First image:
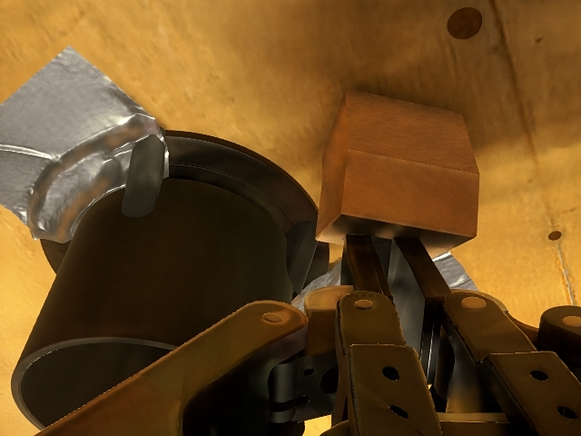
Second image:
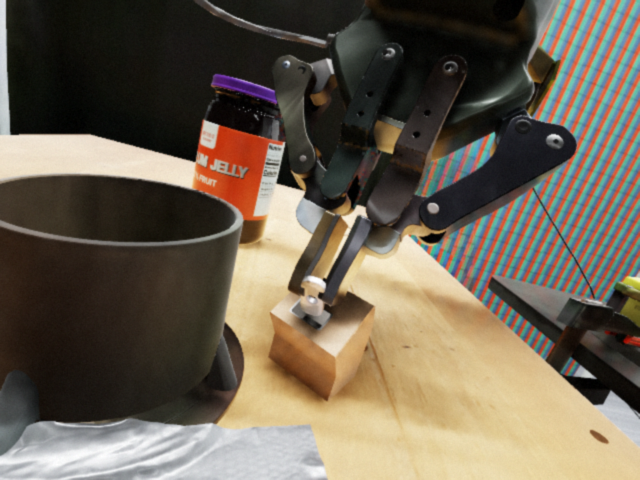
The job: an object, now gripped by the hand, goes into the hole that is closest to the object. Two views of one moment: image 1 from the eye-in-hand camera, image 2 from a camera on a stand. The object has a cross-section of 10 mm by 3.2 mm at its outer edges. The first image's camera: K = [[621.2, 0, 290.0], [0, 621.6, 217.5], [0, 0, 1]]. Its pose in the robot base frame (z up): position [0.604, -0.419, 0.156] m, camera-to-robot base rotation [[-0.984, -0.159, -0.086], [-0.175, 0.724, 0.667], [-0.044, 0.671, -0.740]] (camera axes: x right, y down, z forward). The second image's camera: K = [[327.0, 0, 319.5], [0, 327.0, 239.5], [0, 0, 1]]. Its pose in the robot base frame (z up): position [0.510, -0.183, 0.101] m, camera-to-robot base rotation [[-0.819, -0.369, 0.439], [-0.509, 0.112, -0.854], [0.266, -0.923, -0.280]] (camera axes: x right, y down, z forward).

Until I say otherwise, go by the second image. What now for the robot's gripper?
Tilt the object's tail end 6° left and 3° to the far side, pivoting on its leading end. Turn it 19° clockwise, as seen from its tail end. Then push it straight in.
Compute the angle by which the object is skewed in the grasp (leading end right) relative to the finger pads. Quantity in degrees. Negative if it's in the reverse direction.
0
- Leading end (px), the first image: (376, 243)
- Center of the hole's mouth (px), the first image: (374, 241)
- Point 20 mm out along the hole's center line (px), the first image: (368, 311)
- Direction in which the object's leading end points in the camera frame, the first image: [0.02, -0.96, 0.28]
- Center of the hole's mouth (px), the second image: (310, 312)
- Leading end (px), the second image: (311, 312)
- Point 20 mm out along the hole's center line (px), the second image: (307, 284)
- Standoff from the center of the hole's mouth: 1 mm
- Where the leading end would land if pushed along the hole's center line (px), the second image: (311, 312)
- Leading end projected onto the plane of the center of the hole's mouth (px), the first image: (376, 241)
